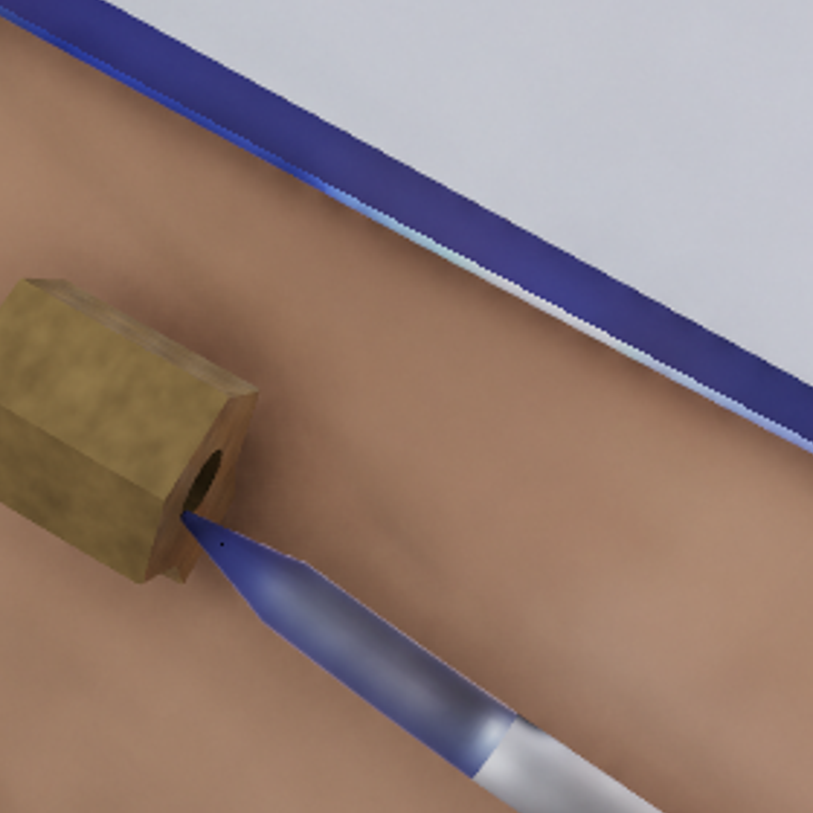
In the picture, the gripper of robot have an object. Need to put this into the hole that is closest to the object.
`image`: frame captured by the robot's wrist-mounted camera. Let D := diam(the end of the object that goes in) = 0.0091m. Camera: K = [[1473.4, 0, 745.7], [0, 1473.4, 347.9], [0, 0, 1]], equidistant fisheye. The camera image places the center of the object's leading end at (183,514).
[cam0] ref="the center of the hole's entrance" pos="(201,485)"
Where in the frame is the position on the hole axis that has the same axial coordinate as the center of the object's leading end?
(204,486)
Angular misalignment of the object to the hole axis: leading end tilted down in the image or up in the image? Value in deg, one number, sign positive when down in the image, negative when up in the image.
-9
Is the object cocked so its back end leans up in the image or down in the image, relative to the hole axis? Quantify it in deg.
down, 9 deg
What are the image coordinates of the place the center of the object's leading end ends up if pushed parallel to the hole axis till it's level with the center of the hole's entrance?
(180,513)
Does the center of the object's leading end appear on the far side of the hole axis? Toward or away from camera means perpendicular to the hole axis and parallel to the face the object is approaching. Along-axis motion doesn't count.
no
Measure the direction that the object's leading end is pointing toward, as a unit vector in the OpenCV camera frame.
[-0.81, -0.59, -0.04]
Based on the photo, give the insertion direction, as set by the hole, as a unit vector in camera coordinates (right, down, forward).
[-0.88, -0.46, -0.07]
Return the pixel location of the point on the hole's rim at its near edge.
(194,480)
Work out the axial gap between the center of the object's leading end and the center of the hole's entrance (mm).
0 mm
